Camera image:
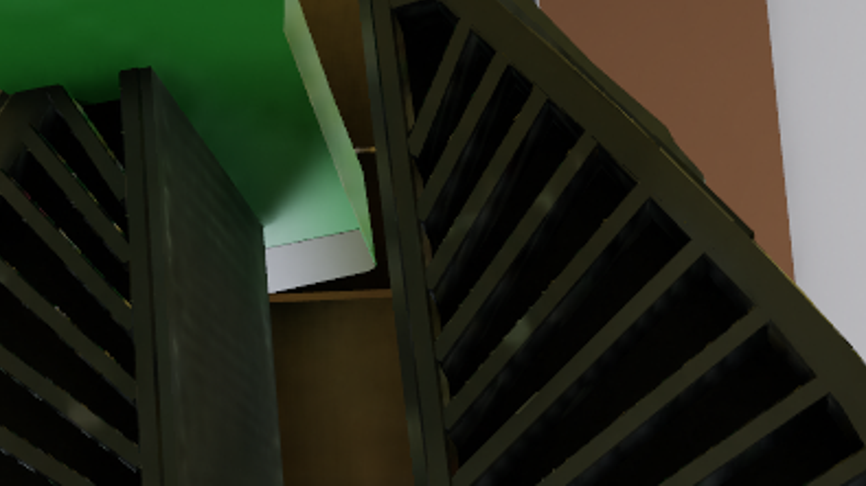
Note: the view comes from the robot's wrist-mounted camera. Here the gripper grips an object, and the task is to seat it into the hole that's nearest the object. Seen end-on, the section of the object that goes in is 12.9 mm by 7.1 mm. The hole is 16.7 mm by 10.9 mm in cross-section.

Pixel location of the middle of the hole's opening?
(306, 225)

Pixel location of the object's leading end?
(281, 246)

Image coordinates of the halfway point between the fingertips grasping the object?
(208, 75)

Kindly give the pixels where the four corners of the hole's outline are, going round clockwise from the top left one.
(190, 155), (415, 145), (423, 295), (196, 305)

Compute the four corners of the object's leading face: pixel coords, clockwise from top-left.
(194, 214), (357, 185), (370, 278), (203, 307)

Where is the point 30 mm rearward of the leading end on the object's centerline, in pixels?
(187, 69)

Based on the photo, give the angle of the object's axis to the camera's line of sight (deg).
23°

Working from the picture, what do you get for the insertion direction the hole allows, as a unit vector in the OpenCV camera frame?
[0.02, 0.17, 0.99]

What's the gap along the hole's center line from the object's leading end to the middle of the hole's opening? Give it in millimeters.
Hard to tell from nearly end-on: roughly 0 to 9 mm. A side view would settle it.

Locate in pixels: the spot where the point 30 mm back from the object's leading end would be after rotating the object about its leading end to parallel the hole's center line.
(278, 258)

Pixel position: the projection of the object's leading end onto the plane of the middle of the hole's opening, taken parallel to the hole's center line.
(281, 245)

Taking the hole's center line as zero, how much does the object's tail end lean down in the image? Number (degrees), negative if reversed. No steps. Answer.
-21

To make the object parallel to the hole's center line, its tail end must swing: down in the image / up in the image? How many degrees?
down, 21°

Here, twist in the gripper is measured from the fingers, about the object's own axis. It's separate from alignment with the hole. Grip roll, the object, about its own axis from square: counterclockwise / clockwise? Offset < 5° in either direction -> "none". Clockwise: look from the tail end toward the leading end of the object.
none

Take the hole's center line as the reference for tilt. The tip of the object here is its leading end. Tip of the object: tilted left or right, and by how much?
Right by 10°

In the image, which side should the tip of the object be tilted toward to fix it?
Left

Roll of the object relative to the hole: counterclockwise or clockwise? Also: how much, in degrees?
counterclockwise, 6°

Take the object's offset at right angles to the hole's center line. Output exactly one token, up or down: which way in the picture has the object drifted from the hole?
down

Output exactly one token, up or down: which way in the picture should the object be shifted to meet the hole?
up

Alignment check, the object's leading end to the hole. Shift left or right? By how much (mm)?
right, 1.8 mm

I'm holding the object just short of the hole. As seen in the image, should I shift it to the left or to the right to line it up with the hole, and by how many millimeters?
To the right, 1.8 mm
